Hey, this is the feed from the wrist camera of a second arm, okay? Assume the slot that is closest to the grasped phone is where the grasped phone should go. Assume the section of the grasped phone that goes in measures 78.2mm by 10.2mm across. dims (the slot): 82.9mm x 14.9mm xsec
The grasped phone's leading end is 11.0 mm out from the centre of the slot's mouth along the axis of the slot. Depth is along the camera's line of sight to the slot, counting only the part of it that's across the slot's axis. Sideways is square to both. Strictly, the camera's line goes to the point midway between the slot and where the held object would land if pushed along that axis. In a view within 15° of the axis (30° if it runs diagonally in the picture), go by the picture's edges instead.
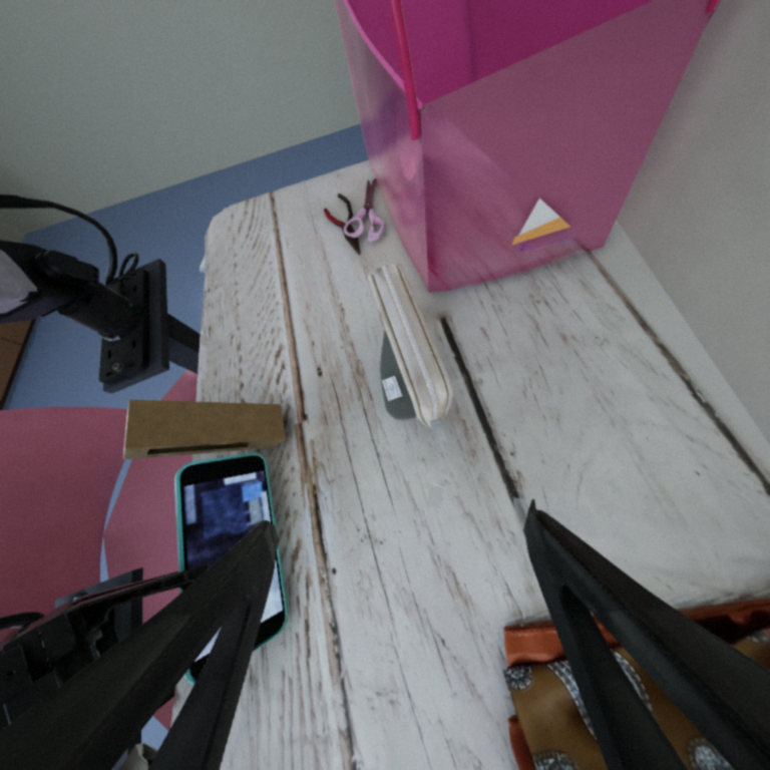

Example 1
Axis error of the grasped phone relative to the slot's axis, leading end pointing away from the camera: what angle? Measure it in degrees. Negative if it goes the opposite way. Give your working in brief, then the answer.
If it were straight, the grasped phone would be seen about 75° from end-on
It's seen about 80° from end-on
Its rear end leans 80 - 75 = 5° farther from the camera, so its leading end points closer to the camera
Answer: -5

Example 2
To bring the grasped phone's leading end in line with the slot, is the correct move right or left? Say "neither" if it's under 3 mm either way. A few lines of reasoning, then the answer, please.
Leading end at (223, 458), slot at (204, 448)
Gap along the axis ≈ 11.0 mm
Pushed straight in, it lands at (223, 447)
Its miss has a component of 18.6 px right
Scale that way ≈ 1.21 px/mm
Offset = 18.6 / 1.21 = 15.4 mm
Answer: left

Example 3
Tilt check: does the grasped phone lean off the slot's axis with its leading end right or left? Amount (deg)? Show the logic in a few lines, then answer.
Leading end at (223, 458)
50 mm back along its center line: (228, 511)
If it were straight, that would be at (226, 511)
The difference has a component of 2.7 px right
At about 1.27 px/mm, that's 2.7 / 1.27 = 2.1 mm
Its rear end leans asin(2.1 / 50) = 2° that way, so its leading end points left
Answer: left, 2 degrees

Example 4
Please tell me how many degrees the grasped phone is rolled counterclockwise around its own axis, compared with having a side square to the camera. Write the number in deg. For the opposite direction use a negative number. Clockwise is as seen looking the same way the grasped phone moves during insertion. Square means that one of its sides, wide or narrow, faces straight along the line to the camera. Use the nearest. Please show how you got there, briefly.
Across its leading end, its midline runs from (184, 463) to (257, 453)
Square to the camera, that would run from (184, 465) to (259, 451)
So it's rolled about 16° clockwise
Answer: -16
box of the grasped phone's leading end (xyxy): [183, 451, 258, 465]
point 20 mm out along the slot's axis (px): (205, 468)
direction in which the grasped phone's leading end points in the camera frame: [-0.27, -0.92, 0.29]
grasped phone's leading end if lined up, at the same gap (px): (205, 459)
